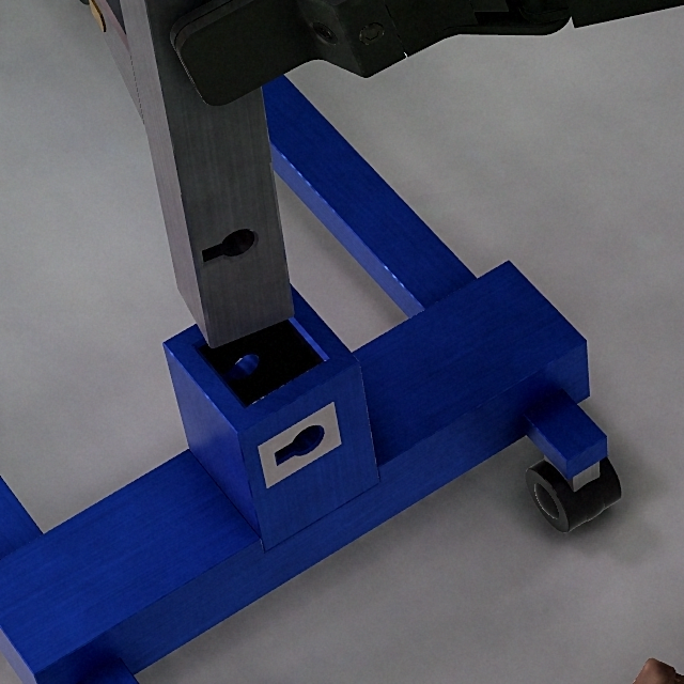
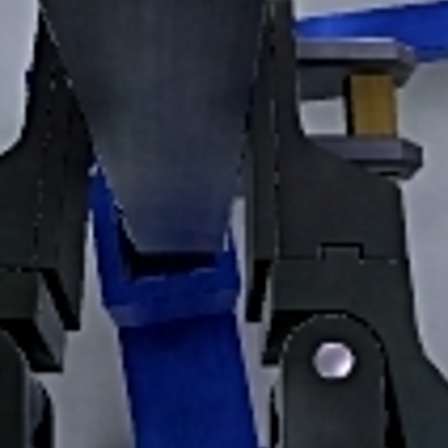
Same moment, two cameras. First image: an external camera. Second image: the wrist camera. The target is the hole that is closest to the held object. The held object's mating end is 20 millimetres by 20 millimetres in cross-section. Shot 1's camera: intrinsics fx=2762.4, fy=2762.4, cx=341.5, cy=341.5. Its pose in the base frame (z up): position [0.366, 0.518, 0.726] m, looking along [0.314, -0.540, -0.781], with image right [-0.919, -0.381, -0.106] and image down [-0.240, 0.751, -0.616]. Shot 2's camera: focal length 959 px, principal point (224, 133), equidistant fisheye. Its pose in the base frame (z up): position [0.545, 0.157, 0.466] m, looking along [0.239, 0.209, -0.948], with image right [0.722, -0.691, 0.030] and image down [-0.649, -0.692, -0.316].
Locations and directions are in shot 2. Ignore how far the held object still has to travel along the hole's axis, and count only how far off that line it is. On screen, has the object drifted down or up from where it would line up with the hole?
Up
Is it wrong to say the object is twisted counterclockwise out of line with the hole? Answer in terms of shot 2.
Yes
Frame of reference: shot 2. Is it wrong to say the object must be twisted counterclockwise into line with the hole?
No
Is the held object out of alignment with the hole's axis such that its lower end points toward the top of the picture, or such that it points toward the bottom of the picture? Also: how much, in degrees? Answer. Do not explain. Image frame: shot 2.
Up, 1°
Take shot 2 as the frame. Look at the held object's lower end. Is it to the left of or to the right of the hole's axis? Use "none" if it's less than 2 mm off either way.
Right
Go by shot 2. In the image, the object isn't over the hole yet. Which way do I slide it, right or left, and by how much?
Left, 4.4 mm
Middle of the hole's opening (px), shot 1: (260, 351)
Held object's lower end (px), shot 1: (236, 303)
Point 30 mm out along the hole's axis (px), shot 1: (241, 265)
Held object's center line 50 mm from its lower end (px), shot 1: (209, 147)
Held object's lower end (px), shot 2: (180, 208)
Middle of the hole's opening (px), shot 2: (162, 230)
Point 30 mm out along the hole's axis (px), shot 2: (157, 198)
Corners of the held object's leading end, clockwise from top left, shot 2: (135, 164), (226, 164), (227, 253), (133, 253)
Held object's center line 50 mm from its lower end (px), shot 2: (174, 144)
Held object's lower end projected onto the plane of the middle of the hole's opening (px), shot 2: (181, 222)
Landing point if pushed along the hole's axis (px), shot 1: (244, 341)
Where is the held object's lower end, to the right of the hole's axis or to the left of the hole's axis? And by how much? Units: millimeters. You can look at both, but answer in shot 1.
Left, 2.9 mm
